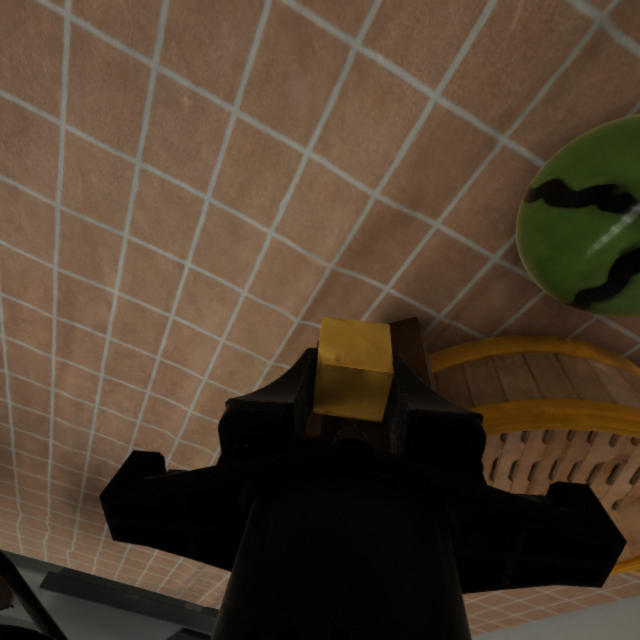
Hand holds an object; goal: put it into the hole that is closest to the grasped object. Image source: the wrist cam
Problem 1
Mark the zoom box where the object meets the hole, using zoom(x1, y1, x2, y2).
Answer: zoom(280, 320, 420, 460)
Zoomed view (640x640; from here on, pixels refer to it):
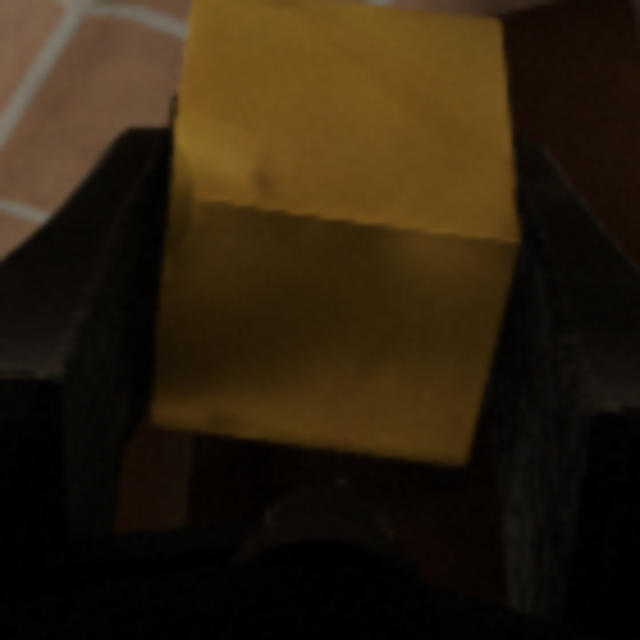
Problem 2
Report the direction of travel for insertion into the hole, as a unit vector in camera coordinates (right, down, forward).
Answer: [0.37, 0.76, 0.54]
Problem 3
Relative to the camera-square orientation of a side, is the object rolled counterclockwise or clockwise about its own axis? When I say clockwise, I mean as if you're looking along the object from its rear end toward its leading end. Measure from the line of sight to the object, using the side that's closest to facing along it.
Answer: counterclockwise
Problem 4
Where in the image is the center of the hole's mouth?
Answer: x=340, y=377
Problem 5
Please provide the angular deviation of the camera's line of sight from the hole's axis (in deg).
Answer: 44°
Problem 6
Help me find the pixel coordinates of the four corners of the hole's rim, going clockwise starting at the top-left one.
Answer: x=208, y=290, x=483, y=233, x=501, y=483, x=183, y=536
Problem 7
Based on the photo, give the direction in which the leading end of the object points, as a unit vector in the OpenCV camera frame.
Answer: [-0.07, 0.79, 0.61]
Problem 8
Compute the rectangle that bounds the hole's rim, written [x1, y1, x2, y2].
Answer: [183, 233, 501, 536]
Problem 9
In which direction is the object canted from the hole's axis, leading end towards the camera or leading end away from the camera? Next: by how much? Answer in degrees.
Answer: away, 10°
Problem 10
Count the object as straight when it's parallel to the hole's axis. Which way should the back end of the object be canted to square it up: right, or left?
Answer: It should be canted left.
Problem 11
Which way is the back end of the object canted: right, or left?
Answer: It's canted right.
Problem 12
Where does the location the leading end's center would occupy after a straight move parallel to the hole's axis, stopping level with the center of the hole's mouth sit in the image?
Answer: x=339, y=379
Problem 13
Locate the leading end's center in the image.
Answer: x=313, y=327
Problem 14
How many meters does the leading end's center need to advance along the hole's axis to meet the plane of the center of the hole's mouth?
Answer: 0.009 m
